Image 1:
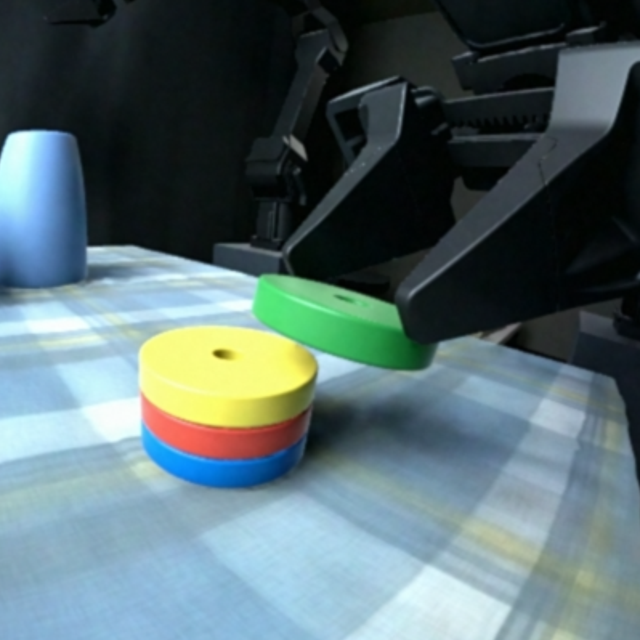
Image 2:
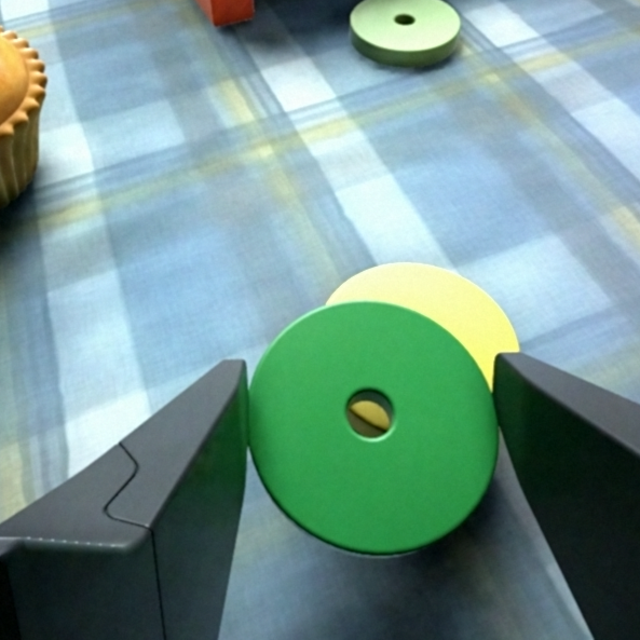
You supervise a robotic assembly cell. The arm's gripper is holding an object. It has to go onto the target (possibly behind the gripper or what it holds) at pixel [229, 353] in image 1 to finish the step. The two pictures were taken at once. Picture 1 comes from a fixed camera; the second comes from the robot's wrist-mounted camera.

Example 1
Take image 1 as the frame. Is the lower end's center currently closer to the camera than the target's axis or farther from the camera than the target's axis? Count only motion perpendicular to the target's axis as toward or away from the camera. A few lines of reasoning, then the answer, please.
Image 1: lower end at (342, 333), target at (229, 353)
Image 2: lower end at (366, 424), target at (416, 342)
Let g be the gap along the axis, d the offset away from image 1's camera, and s the offset to the right in image 1
s ≈ 25.6 mm
In image 1 it looks 6.1 mm out along the axis: 0.93 g + 0.36 d - 0.05 s = 6.1
In image 2 it looks -4.7 mm across the axis (right is positive): 0.99 d - 0.1 s = -4.7
Solving: g = 8.8 mm, d = -2.2 mm
So: closer

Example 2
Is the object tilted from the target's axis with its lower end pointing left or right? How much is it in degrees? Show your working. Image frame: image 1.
Lower end at (342, 333)
10 mm back along its center line: (355, 291)
If it were straight, that would be at (348, 290)
The difference has a component of 7.0 px right
At about 4.41 px/mm, that's 7.0 / 4.41 = 1.6 mm
Its upper end leans asin(1.6 / 10) = 9° that way, so its lower end points left
So: left, 9 degrees

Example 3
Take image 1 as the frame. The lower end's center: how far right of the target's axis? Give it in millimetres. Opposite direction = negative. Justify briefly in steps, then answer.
Lower end at (342, 333), target at (229, 353)
Gap along the axis ≈ 8.8 mm
Pushed straight on, it lands at (336, 369)
Its miss has a component of 108.4 px right
Scale that way ≈ 4.24 px/mm
Offset = 108.4 / 4.24 = 25.6 mm
So: 25.6

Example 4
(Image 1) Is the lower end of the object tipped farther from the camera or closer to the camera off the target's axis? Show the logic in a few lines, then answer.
Lower end at (342, 333)
10 mm back along its center line: (355, 291)
If it were straight, that would be at (348, 290)
The difference has a component of 0.7 px farther from the camera
At about 1.08 px/mm, that's 0.7 / 1.08 = 0.6 mm
Its upper end leans asin(0.6 / 10) = 3° that way, so its lower end points closer to the camera
So: closer
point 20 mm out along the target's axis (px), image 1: (236, 271)
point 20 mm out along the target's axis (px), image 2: (431, 288)
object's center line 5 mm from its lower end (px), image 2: (368, 417)
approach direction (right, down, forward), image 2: [0.05, 0.65, 0.76]
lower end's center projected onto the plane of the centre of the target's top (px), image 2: (363, 443)
